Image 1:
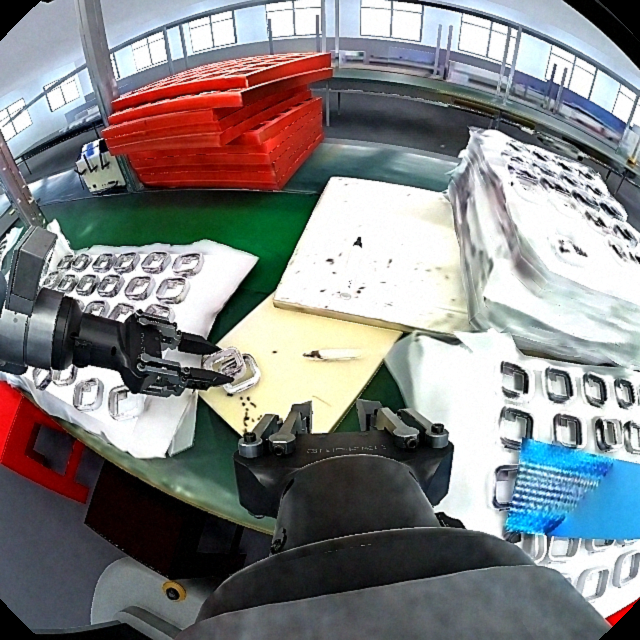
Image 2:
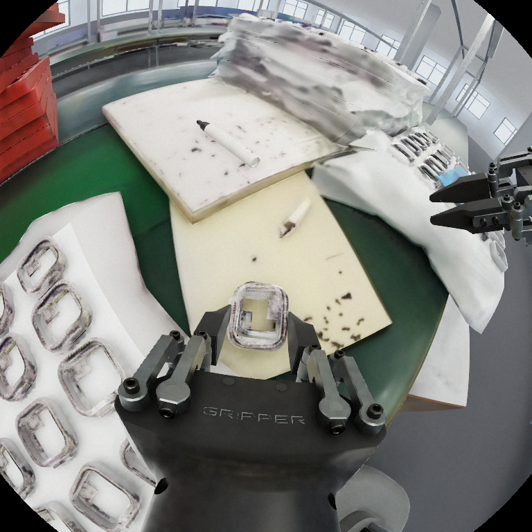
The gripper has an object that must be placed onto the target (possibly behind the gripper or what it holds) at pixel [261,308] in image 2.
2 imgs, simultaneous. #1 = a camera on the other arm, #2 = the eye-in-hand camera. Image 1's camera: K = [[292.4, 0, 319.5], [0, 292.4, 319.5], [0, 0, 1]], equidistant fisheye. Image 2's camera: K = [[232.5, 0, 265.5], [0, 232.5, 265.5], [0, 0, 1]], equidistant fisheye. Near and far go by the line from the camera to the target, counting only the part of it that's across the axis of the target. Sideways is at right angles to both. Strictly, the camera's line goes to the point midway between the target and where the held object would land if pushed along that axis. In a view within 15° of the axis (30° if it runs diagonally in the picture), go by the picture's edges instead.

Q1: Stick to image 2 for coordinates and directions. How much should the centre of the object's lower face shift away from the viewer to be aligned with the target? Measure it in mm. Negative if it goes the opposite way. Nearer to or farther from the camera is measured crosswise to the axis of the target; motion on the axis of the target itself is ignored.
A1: 12.9
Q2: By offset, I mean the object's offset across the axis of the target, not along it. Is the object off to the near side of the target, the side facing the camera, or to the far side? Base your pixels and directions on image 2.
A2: near
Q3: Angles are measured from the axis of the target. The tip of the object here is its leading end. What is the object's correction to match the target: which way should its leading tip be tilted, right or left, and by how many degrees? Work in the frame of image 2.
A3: Left, 6 degrees
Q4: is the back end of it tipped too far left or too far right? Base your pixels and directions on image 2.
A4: left
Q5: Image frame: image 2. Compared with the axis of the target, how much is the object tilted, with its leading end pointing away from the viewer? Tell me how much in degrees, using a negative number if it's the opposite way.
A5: 4
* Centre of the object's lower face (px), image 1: (225, 368)
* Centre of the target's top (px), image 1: (237, 370)
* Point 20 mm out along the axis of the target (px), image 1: (233, 363)
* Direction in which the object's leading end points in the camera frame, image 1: [0.09, 0.66, 0.75]
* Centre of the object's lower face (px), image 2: (258, 318)
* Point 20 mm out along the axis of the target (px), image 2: (267, 299)
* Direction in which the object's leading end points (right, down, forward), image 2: [-0.09, 0.49, 0.87]
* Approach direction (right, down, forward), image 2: [-0.21, 0.48, 0.85]
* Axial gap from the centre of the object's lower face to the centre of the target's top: 10.0 mm
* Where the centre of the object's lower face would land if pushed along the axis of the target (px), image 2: (256, 322)
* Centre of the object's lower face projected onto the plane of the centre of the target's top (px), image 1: (227, 372)
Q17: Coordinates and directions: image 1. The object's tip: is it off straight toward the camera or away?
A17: Toward, by 7°.
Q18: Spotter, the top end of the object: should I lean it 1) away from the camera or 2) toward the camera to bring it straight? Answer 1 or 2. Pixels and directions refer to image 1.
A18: 2
